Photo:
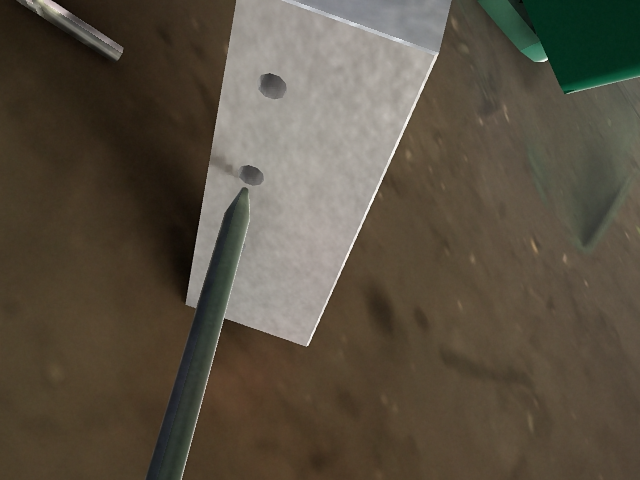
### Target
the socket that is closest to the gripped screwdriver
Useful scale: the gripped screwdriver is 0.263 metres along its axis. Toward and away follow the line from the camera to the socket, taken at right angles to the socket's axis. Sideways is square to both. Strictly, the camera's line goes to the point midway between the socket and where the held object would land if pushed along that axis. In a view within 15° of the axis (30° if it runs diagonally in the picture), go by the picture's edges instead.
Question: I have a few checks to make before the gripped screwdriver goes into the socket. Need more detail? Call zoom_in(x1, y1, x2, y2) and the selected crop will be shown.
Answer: zoom_in(150, 120, 300, 270)
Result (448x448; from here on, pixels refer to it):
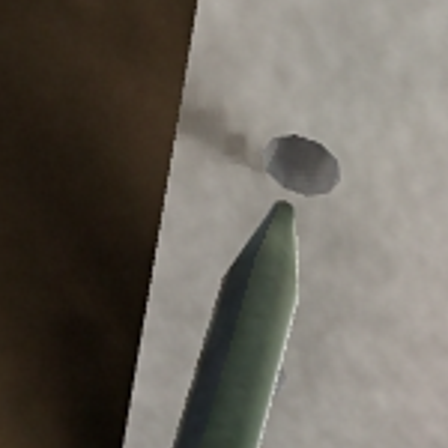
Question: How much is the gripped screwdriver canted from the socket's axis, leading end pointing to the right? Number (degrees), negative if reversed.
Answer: -6
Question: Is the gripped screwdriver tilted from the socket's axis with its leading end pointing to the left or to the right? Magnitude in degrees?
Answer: 6° left
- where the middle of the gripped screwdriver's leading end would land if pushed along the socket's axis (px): x=293, y=184
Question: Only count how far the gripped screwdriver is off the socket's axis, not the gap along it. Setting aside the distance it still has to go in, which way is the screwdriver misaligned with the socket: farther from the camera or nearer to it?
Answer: Farther
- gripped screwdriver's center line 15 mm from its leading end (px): x=245, y=341
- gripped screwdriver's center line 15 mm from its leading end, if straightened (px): x=222, y=345
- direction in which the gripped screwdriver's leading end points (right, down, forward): [0.12, -0.71, 0.69]
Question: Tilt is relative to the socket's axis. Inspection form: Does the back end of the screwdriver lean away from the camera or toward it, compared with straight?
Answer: The back end leans 5° toward the camera.
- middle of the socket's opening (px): x=301, y=165
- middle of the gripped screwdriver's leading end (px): x=282, y=209
